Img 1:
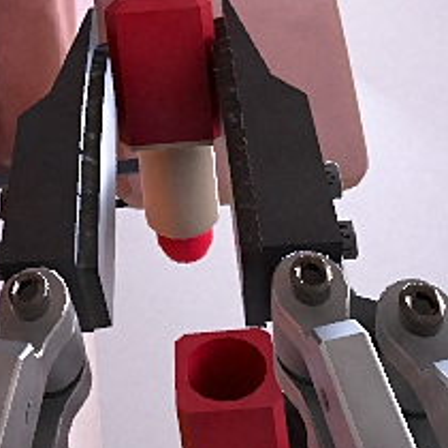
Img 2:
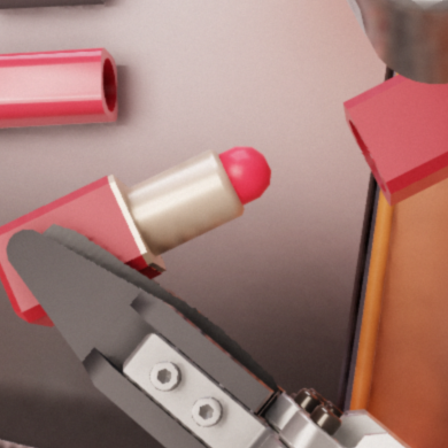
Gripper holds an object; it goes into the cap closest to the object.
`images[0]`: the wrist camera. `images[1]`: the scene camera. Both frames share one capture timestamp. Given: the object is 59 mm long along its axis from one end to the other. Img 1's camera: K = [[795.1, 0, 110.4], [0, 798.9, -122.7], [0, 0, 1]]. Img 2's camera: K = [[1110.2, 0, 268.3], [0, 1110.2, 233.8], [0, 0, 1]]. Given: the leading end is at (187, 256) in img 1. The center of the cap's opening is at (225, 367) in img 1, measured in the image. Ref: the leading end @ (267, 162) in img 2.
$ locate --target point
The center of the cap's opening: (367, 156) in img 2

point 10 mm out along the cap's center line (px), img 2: (323, 178)

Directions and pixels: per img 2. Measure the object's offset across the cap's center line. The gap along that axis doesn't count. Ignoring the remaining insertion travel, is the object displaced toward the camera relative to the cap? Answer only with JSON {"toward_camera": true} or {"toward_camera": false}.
{"toward_camera": false}
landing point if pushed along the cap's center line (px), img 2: (347, 121)

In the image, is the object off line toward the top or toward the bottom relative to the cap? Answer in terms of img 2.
Toward the top

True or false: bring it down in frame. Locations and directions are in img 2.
True
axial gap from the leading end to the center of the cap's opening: 19 mm
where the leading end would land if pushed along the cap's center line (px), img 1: (199, 336)
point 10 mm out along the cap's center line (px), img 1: (219, 323)

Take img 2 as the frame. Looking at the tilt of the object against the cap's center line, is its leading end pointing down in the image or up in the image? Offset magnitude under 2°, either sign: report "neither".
neither
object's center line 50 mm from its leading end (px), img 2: (52, 265)

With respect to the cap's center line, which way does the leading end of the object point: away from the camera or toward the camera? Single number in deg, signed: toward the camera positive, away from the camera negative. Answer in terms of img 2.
-1

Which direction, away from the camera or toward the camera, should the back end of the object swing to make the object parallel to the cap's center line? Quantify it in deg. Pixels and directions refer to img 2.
away, 1°
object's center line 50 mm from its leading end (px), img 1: (161, 28)

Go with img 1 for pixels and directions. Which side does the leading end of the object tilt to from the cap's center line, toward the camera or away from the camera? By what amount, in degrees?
toward, 1°

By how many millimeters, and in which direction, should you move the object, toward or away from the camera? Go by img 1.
10 mm toward the camera

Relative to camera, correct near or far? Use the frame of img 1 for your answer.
Near
